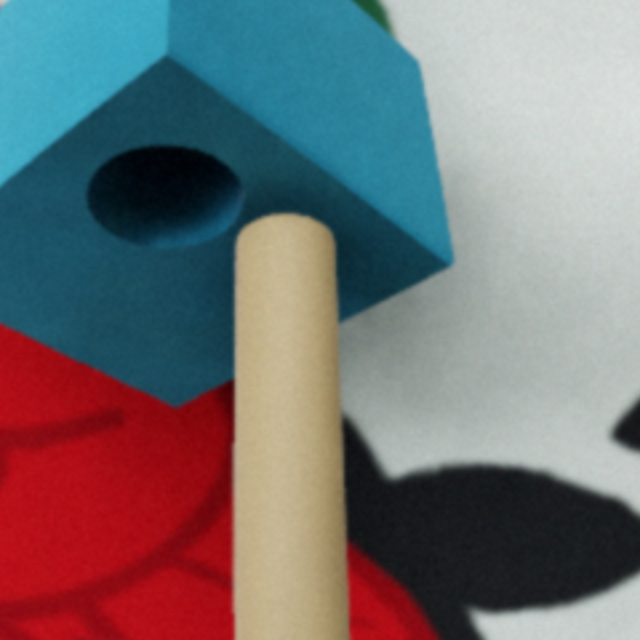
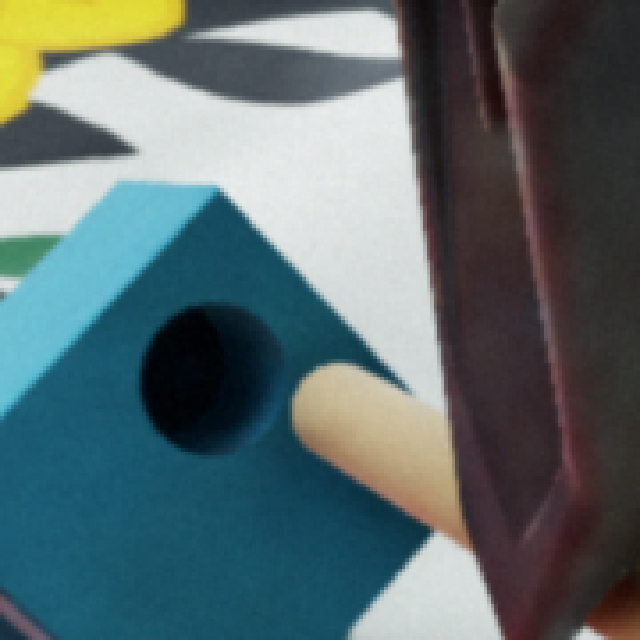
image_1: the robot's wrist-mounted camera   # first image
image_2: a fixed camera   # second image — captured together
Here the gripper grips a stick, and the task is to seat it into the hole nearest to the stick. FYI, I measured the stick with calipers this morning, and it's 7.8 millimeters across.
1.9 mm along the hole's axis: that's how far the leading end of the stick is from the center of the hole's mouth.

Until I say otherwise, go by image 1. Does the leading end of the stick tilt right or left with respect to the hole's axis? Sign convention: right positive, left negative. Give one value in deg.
1.6
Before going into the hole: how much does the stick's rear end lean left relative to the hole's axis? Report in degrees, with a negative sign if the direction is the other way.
1.6
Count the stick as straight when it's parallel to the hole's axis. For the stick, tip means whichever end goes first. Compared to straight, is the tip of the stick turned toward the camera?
Yes
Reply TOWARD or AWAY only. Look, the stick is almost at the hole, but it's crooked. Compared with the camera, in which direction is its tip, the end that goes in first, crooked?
TOWARD
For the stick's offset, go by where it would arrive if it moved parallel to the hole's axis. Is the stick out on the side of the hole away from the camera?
Yes
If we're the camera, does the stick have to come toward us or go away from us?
toward us
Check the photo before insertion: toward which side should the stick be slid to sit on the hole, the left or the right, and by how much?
The left, 9.4 mm
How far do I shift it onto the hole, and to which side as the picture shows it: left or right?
9.4 mm to the left
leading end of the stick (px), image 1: (285, 237)
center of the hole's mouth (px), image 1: (165, 199)
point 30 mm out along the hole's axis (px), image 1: (159, 563)
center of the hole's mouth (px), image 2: (214, 379)
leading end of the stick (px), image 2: (333, 408)
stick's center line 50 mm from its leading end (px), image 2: (618, 574)
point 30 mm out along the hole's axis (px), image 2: (363, 418)
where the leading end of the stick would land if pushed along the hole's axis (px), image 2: (325, 405)
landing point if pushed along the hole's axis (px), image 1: (284, 219)
